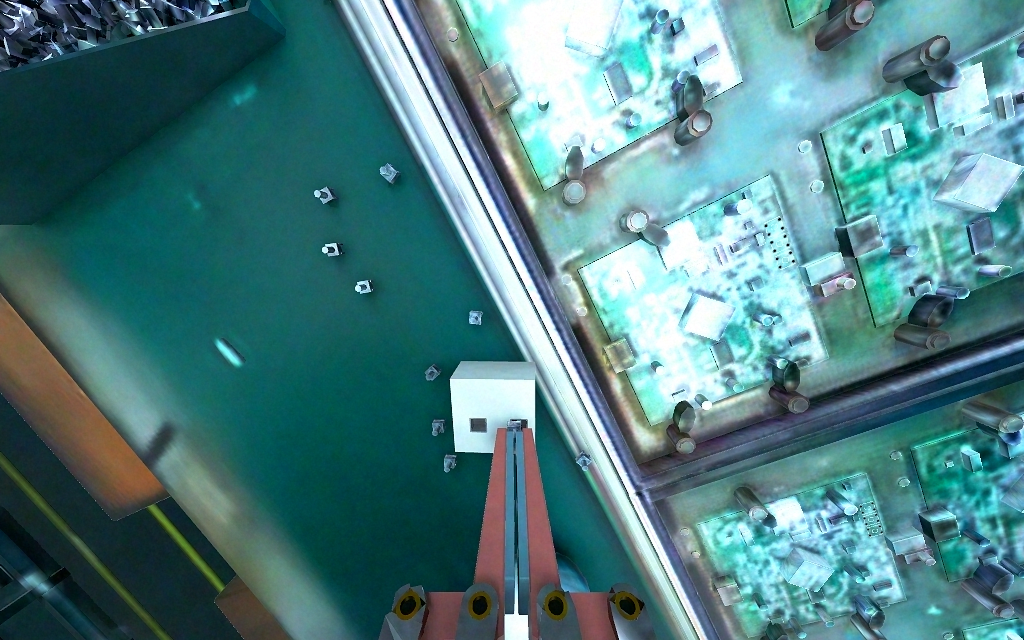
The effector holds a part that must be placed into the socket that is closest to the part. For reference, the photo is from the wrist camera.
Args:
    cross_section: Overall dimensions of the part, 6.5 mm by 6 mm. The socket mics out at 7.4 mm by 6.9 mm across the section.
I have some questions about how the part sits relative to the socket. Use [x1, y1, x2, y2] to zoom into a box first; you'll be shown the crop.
[470, 380, 570, 480]
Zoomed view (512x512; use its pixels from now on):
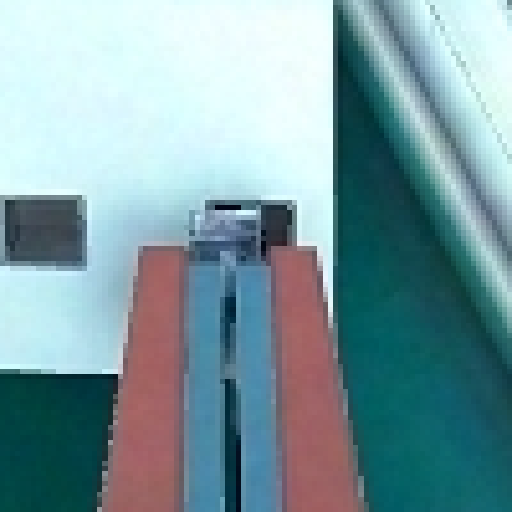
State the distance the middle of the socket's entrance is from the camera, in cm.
16.5 cm
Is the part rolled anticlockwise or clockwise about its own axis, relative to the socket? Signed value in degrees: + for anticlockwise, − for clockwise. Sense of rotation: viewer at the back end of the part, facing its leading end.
5
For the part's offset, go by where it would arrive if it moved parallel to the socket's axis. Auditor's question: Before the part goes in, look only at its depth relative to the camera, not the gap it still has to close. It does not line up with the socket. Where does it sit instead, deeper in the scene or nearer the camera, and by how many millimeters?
Nearer the camera, 2.4 mm
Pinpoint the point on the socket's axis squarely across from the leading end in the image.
(250, 248)
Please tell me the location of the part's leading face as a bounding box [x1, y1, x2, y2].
[192, 198, 267, 247]
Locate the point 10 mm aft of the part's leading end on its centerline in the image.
(228, 303)
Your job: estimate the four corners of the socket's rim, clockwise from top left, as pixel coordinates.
(212, 203), (289, 205), (290, 269), (213, 267)
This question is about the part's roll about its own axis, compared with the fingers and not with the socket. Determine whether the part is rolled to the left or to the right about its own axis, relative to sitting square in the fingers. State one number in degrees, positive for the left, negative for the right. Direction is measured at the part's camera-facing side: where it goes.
7
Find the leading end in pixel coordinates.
(230, 223)
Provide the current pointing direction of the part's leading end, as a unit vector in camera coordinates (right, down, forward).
[0.02, -0.42, 0.91]
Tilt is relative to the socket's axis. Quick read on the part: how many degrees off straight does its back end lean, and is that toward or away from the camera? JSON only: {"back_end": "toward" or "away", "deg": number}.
{"back_end": "away", "deg": 11}
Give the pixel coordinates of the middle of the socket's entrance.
(251, 236)
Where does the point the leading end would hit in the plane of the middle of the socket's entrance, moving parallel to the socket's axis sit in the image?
(231, 212)
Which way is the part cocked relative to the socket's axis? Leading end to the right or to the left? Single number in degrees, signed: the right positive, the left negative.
-4
